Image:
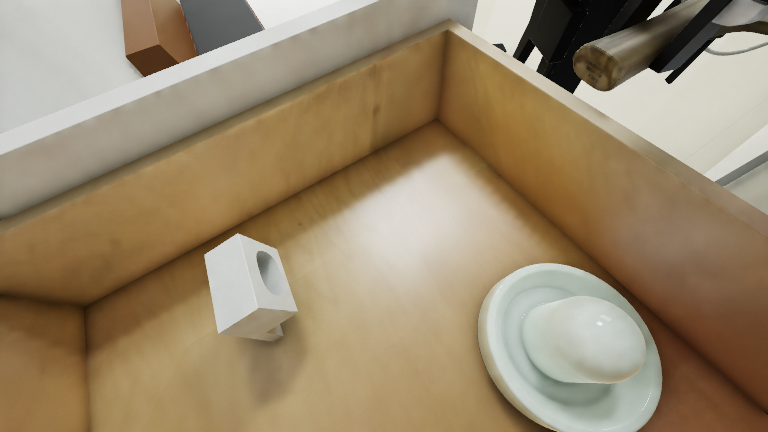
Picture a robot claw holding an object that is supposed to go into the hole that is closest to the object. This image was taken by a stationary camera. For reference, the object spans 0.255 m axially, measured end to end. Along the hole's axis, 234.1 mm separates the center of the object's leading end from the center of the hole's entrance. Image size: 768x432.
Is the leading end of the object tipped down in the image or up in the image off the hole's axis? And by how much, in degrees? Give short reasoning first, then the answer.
Leading end at (592, 69)
50 mm back along its center line: (666, 34)
If it were straight, that would be at (667, 22)
The difference has a component of 10.4 px down in the image
At about 1.68 px/mm, that's 10.4 / 1.68 = 6.2 mm
Its tail end leans asin(6.2 / 50) = 7° that way, so its leading end points up in the image
Answer: 7° up
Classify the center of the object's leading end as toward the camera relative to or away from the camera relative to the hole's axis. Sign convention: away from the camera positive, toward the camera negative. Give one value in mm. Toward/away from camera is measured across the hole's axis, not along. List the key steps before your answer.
Leading end at (592, 69), hole at (270, 272)
Gap along the axis ≈ 234.1 mm
Pushed straight in, it lands at (269, 275)
Its miss has a component of 2.3 px toward the camera
Scale that way ≈ 0.81 px/mm
Offset = 2.3 / 0.81 = 2.8 mm
Answer: -2.8
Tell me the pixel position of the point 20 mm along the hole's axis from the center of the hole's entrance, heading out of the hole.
(296, 256)
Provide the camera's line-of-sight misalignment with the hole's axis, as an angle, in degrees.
62
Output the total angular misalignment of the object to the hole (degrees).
8
